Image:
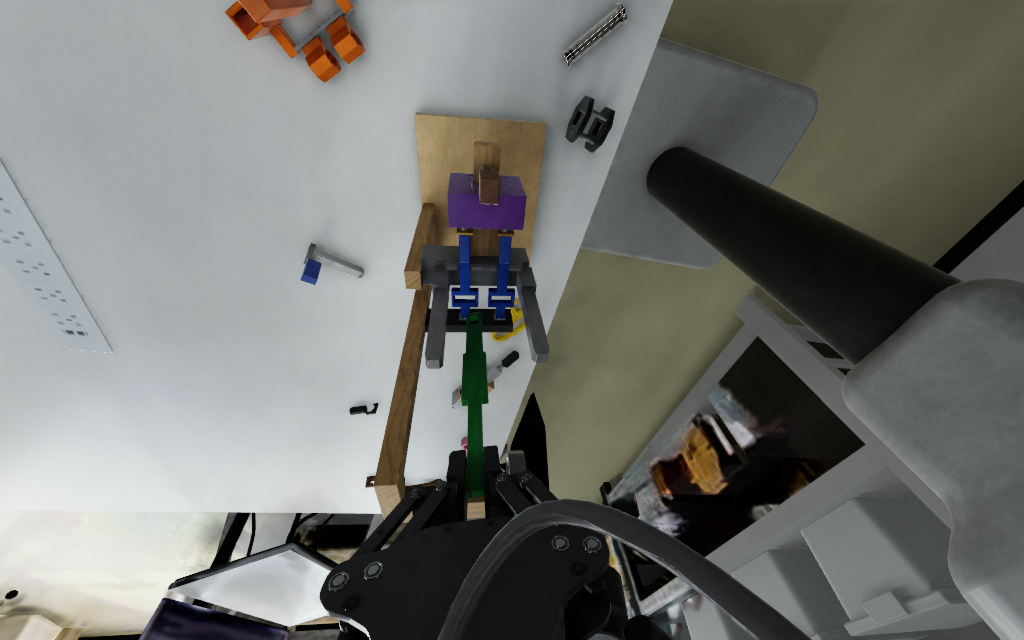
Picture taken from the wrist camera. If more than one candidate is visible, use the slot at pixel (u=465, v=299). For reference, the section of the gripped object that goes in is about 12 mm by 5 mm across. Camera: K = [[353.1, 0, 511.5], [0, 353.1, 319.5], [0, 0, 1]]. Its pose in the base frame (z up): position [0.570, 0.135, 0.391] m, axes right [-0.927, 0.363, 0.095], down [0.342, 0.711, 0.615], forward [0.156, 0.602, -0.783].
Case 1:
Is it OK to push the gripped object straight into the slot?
Not yet. Tilt the gripped object's rear end 5.7 degrees away from the camera, pivoting on its leading end. Roll it 5.8 degrees clockwise, as seen from its rear end. Move the gripped object 7.6 mm left and 11.7 mm towards the camera. Then push it straight in.
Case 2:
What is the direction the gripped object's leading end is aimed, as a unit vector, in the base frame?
[0.04, 0.09, -0.99]
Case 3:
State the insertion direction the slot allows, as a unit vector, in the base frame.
[0.00, 0.00, -1.00]
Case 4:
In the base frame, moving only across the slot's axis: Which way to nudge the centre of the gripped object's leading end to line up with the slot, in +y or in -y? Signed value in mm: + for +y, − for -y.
-13.8
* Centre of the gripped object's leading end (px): [474, 313]
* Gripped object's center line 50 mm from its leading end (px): [474, 349]
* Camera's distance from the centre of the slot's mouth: 29.5 cm
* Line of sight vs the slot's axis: 34.6 degrees
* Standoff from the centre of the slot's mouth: 3.9 mm
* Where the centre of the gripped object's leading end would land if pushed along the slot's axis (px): [474, 310]
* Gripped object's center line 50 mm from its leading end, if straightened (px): [475, 354]
